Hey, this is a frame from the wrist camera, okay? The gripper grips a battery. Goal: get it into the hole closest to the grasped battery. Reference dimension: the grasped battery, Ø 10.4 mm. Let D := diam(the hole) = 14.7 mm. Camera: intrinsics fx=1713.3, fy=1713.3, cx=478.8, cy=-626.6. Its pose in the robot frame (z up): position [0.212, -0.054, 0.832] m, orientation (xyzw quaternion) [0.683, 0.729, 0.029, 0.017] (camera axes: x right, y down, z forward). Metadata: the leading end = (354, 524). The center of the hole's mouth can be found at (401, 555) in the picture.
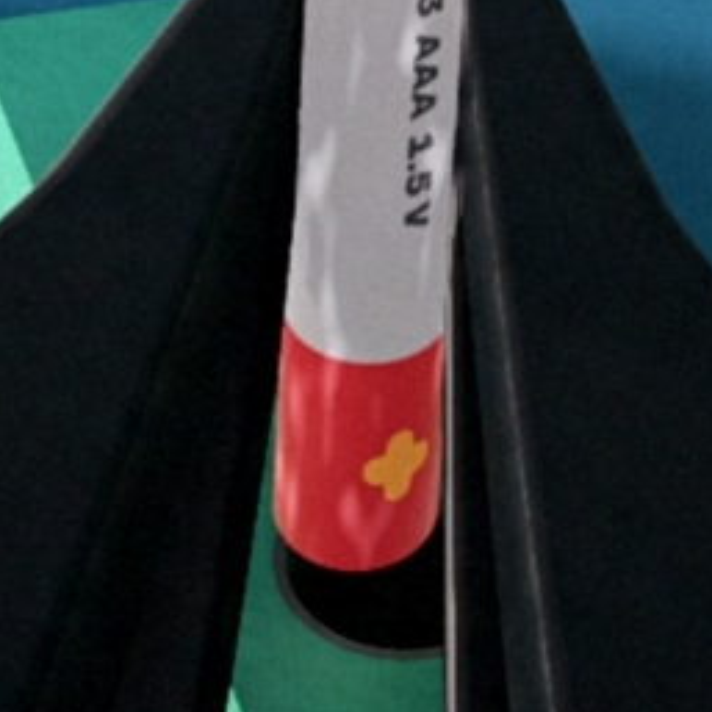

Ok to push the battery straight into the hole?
No. Swing the battery's back end 5 degrees away from the camera, pivoting on its leading end. Shift the battery 3.1 mm right. Then guide it straight in.
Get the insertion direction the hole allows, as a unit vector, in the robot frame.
[1.00, 0.00, 0.00]
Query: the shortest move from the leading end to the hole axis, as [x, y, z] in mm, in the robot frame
[0.0, 3.1, -0.1]
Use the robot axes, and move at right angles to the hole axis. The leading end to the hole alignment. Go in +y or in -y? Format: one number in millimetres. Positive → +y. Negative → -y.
+3.1
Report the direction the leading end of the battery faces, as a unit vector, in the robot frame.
[1.00, 0.00, -0.08]
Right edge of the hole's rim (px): (517, 562)
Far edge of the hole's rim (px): (405, 473)
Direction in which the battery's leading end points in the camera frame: [-0.06, 0.99, 0.15]
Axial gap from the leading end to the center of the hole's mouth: 2.1 mm
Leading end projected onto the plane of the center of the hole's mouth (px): (352, 554)
